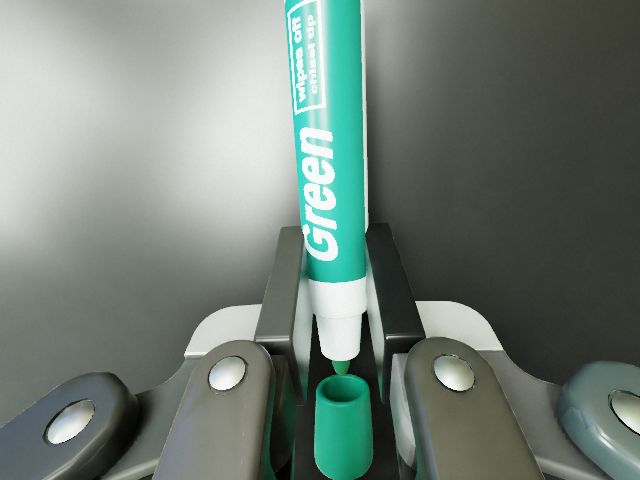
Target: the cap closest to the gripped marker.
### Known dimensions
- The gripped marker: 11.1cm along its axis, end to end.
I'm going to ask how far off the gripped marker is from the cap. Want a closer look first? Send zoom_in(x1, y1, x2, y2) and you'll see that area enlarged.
zoom_in(240, 240, 470, 470)
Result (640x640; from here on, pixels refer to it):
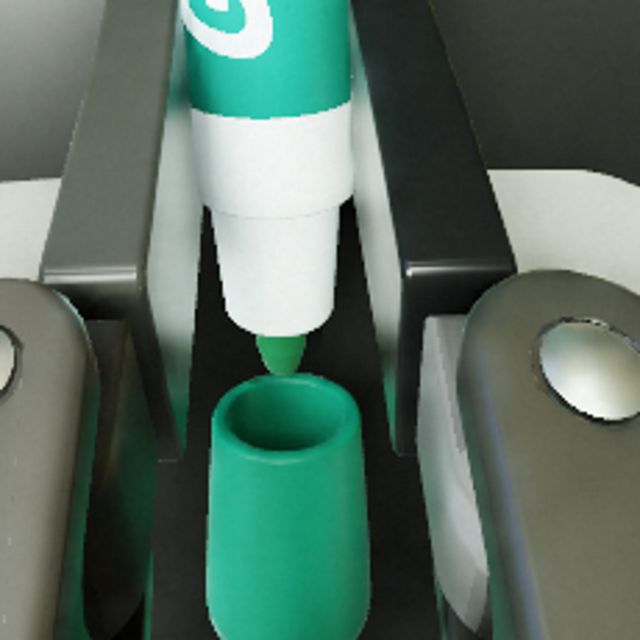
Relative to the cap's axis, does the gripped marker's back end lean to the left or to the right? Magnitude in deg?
Right, 1.2 deg
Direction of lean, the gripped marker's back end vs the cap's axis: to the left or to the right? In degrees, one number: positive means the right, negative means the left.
1.2
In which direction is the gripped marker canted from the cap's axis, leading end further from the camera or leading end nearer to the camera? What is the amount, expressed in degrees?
Further, 5.3 deg
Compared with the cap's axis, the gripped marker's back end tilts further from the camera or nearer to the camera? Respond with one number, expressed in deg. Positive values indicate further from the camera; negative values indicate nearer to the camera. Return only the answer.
-5.3
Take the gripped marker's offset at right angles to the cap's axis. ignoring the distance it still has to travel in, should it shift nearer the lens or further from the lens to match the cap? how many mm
further from the lens, 3.0 mm
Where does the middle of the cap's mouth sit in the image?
[285, 412]
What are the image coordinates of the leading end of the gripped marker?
[282, 367]
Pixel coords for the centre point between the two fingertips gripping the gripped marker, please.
[266, 34]
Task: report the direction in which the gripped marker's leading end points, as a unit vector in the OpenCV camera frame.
[0.06, 0.98, 0.19]
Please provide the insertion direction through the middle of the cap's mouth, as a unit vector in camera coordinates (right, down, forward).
[0.08, 0.99, 0.10]
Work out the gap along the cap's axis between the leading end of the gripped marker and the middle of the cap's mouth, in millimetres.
7.0 mm
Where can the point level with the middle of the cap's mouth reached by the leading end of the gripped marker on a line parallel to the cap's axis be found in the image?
[286, 430]
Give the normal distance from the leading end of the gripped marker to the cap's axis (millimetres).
3.0 mm
